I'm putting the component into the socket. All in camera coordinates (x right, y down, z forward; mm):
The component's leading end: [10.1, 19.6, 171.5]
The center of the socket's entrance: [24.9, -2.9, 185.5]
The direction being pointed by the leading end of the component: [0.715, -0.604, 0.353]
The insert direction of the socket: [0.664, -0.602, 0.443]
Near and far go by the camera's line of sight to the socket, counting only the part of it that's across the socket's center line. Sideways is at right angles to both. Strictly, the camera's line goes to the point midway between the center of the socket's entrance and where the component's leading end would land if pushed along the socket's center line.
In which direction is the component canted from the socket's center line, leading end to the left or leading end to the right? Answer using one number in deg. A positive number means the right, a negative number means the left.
3

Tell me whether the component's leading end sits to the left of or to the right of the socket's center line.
right

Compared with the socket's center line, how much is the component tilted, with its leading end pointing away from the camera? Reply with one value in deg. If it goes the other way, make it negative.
-5
